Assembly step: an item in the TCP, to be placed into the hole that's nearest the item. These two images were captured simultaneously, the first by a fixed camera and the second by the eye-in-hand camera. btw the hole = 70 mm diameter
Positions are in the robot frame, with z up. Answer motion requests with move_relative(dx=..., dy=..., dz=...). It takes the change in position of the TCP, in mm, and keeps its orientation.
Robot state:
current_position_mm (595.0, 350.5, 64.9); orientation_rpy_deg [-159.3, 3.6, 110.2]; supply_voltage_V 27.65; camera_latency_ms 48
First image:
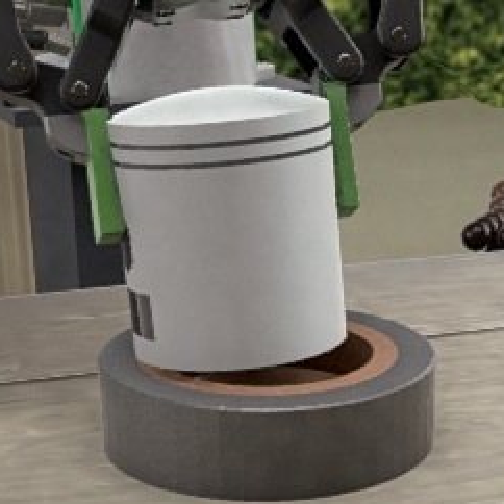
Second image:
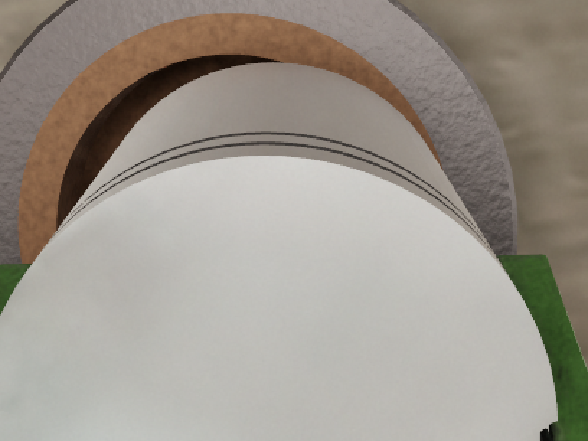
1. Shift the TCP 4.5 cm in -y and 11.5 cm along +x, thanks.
move_relative(dx=115.0, dy=-45.0, dz=0.0)
